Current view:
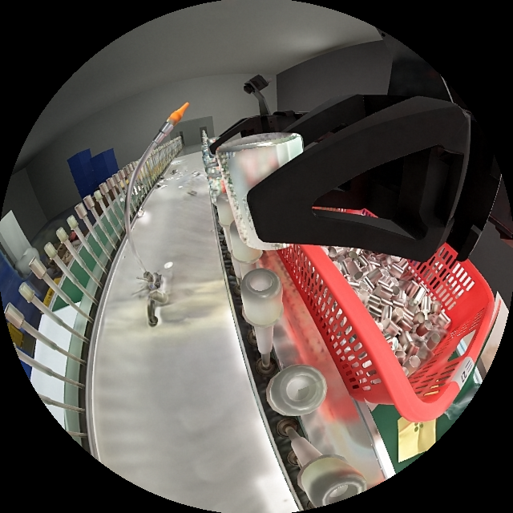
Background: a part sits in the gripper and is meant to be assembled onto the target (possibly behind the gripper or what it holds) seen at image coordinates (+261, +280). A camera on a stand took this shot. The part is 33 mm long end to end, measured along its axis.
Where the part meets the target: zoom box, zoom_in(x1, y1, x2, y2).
zoom_in(140, 30, 430, 320)
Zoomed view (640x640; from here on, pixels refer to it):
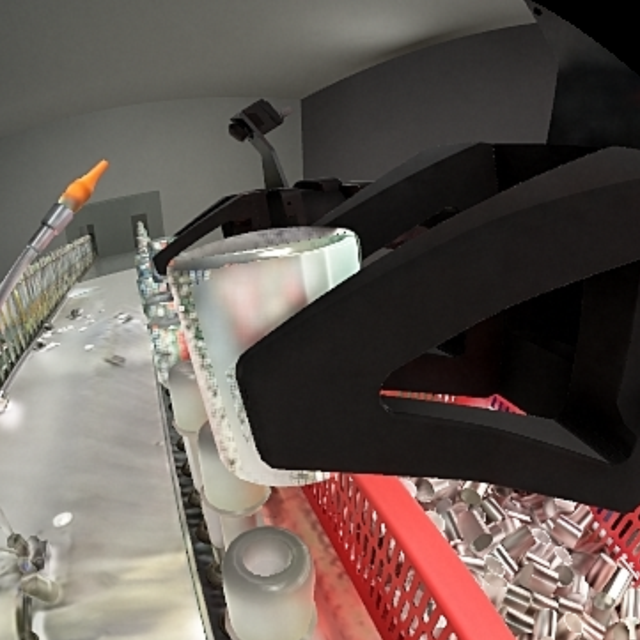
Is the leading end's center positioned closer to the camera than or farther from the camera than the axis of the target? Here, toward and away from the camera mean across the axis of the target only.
farther
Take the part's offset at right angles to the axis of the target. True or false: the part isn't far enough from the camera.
False
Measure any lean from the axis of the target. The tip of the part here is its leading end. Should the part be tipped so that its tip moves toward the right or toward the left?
Its tip should move toward the left.
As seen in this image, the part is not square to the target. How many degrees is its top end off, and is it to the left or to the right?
8 degrees, to the left
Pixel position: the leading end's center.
(294, 436)
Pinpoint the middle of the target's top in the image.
(267, 554)
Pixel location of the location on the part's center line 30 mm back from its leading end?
(262, 254)
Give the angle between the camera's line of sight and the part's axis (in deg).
56 deg
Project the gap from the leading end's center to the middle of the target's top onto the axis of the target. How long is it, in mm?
27.4 mm
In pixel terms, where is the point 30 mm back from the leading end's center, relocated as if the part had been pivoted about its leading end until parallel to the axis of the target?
(294, 252)
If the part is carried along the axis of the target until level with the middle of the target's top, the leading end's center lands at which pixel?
(291, 542)
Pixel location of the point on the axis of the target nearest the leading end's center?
(262, 447)
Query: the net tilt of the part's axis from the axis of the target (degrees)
8 deg
